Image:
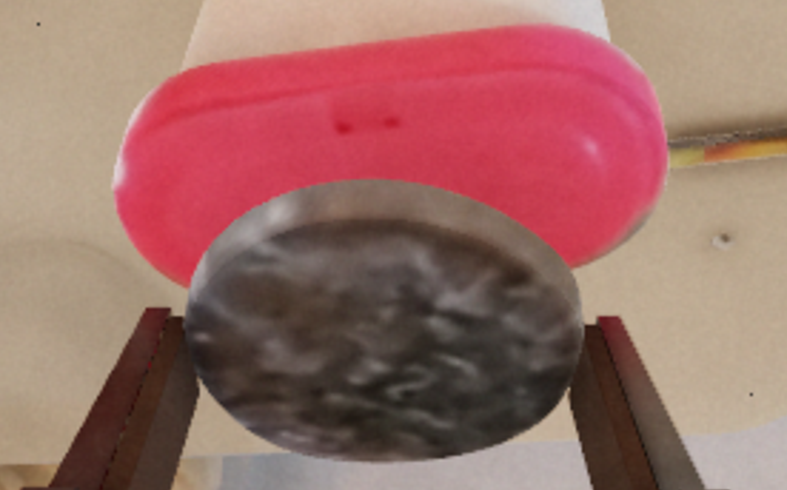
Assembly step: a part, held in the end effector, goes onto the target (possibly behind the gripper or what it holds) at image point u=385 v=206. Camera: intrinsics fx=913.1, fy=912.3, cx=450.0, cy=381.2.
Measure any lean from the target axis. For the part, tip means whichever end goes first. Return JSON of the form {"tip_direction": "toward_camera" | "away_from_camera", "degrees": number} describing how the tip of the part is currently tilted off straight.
{"tip_direction": "toward_camera", "degrees": 5}
